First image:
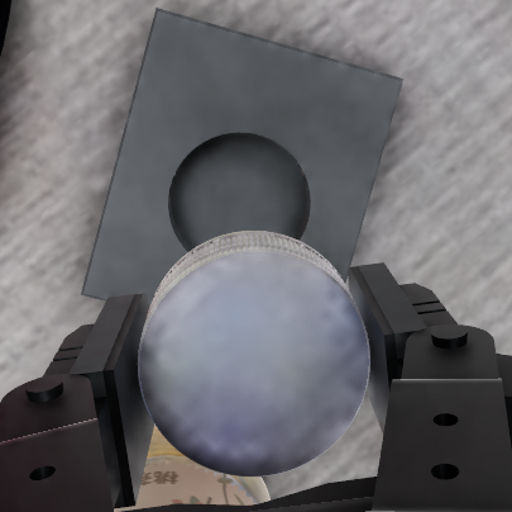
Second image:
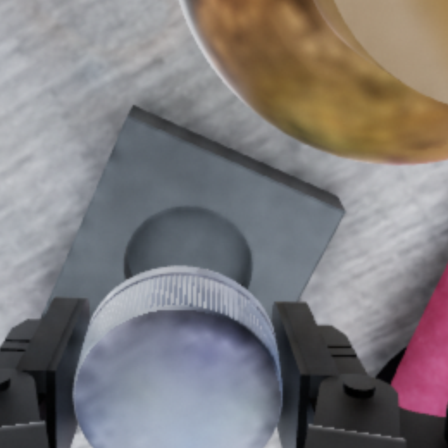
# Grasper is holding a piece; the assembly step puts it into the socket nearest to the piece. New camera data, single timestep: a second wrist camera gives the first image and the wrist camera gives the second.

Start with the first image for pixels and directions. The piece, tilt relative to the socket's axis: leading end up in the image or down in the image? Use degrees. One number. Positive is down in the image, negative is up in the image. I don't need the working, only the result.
1

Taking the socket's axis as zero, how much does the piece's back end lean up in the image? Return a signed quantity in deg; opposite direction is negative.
1

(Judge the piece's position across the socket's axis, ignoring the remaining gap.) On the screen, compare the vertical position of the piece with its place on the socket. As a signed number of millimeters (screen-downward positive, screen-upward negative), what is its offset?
+14.2 mm
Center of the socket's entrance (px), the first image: [239, 203]
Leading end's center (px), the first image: [252, 335]
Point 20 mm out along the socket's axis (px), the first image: [241, 214]
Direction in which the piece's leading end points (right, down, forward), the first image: [-0.07, -0.07, 0.99]
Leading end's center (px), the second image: [180, 353]
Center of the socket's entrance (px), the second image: [188, 267]
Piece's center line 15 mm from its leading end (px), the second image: [178, 394]
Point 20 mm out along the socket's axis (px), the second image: [185, 294]
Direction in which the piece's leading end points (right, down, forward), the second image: [-0.01, -0.30, 0.95]
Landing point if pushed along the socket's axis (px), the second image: [192, 225]
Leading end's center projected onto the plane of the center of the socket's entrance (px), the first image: [242, 252]
